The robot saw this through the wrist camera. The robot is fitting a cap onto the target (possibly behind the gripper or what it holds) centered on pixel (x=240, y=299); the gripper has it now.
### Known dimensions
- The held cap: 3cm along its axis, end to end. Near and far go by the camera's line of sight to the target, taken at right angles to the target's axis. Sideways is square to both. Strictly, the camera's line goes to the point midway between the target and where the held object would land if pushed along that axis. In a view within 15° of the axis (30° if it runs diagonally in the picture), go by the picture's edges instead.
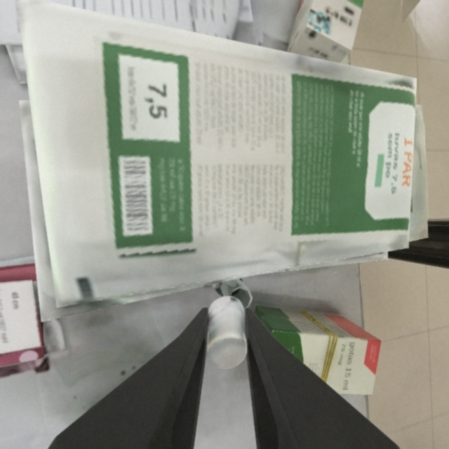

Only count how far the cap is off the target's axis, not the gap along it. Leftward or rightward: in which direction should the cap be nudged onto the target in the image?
Rightward
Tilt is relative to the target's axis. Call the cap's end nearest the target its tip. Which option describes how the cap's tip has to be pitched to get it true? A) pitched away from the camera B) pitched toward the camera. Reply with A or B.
A
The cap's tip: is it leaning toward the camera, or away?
toward
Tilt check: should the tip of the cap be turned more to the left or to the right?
left
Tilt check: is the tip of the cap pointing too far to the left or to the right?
right
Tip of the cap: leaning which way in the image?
Right
